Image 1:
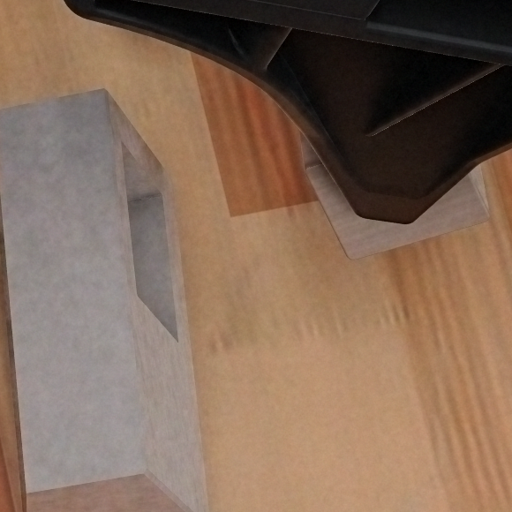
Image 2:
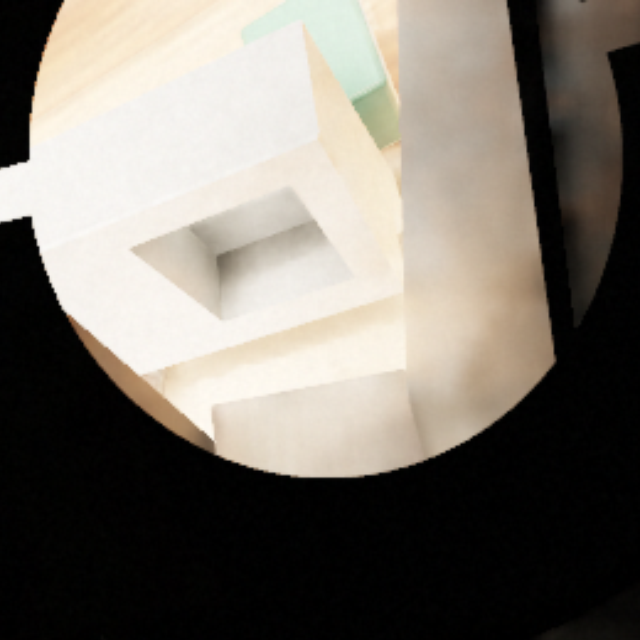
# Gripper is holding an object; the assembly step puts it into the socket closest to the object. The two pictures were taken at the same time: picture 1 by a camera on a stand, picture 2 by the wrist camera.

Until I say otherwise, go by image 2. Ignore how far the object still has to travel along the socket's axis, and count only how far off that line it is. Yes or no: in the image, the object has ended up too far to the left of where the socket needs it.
No
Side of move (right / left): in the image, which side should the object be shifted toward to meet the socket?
Left
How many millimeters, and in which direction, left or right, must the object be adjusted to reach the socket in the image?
7.8 mm, left
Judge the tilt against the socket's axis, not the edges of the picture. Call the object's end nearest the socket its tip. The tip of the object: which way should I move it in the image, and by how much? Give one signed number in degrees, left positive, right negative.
-3°
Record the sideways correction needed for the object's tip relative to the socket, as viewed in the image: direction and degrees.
Right, 3°
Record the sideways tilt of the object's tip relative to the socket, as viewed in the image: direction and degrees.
Left, 3°
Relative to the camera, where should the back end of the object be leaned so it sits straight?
Away from the camera
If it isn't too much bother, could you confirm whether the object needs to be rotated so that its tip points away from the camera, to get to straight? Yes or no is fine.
No
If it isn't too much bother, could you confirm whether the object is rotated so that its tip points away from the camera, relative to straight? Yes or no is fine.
Yes
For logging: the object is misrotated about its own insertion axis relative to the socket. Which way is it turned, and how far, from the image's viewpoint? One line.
clockwise 21 degrees
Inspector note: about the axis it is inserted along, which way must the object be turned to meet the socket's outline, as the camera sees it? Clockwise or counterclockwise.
counterclockwise
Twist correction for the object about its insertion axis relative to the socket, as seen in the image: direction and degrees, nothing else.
counterclockwise 21°
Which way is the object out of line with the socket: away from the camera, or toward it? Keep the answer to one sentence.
It is out of line toward the camera.
